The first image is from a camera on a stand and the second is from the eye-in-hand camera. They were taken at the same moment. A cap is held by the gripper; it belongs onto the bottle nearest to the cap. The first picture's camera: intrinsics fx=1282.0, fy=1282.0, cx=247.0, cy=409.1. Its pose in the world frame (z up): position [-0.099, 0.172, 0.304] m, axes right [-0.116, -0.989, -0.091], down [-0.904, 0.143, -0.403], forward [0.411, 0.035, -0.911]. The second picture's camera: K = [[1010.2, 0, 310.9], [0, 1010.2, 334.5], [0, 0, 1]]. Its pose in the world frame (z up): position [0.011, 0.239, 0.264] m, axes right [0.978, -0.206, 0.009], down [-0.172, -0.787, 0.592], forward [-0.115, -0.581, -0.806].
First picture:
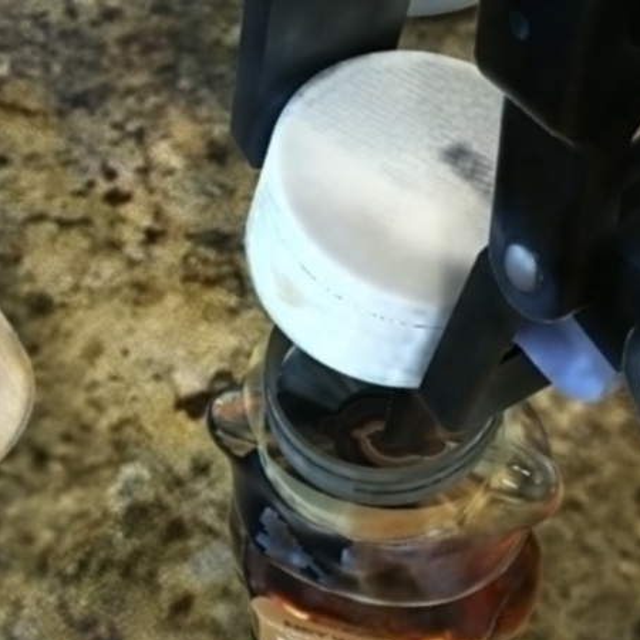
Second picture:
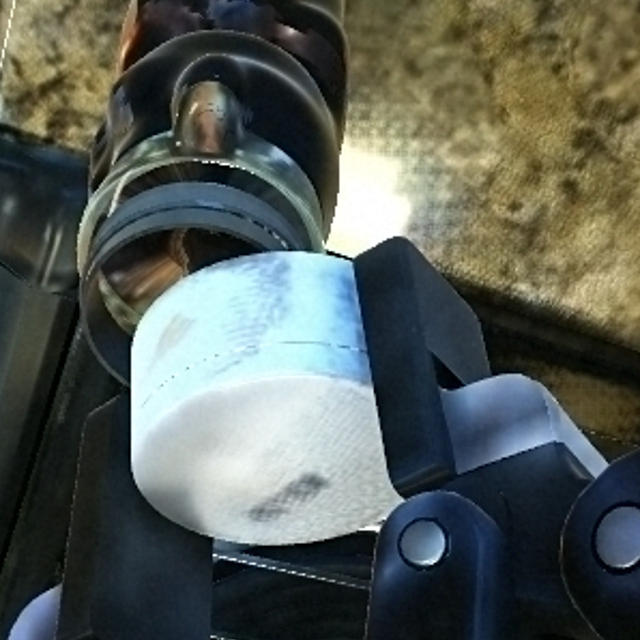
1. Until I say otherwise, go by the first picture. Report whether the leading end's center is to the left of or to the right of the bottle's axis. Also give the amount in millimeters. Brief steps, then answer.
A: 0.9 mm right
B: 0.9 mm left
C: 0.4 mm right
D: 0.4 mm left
Leading end at (393, 255), bottle at (384, 362)
Gap along the axis ≈ 7.6 mm
Pushed straight on, it lands at (392, 283)
Its miss has a component of 6.7 px right
Scale that way ≈ 7.2 px/mm
Offset = 6.7 / 7.2 = 0.9 mm
Final answer: A
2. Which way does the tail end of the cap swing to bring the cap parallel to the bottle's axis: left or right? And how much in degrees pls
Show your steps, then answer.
Leading end at (393, 255)
10 mm back along its center line: (411, 213)
If it were straight, that would be at (394, 216)
The difference has a component of 17.0 px right
At about 7.79 px/mm, that's 17.0 / 7.79 = 2.2 mm
Its tail end leans asin(2.2 / 10) = 13° that way, so its leading end points left
Final answer: 13° left
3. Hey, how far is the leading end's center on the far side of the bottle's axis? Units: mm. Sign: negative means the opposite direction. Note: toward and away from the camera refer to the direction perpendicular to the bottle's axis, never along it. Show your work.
The first picture: leading end at (393, 255), bottle at (384, 362)
The second picture: leading end at (279, 355), bottle at (194, 321)
Let g be the gap along the axis, d the offset away from the first picture's camera, and s the offset to the right in the first picture
s ≈ 0.9 mm
In the first picture it looks 14.5 mm out along the axis: 0.44 g + 0.9 d - 0.01 s = 14.5
In the second picture it looks 3.1 mm out along the axis: 0.59 g - 0.17 d + 0.79 s = 3.1
Solving: g = 7.6 mm, d = 12.4 mm
Final answer: 12.4
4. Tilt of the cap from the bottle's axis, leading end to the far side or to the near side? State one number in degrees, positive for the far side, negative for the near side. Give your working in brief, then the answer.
Leading end at (393, 255)
10 mm back along its center line: (411, 213)
If it were straight, that would be at (394, 216)
The difference has a component of 4.0 px to the far side
At about 6.61 px/mm, that's 4.0 / 6.61 = 0.6 mm
Its tail end leans asin(0.6 / 10) = 3° that way, so its leading end points to the near side
Final answer: -3
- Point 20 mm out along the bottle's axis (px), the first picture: (385, 291)
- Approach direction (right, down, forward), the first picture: [0.09, 0.40, 0.91]
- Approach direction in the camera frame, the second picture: [-0.01, -0.59, 0.81]
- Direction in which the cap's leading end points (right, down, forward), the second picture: [-0.08, -0.75, 0.66]
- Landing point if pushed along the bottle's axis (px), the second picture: (280, 324)
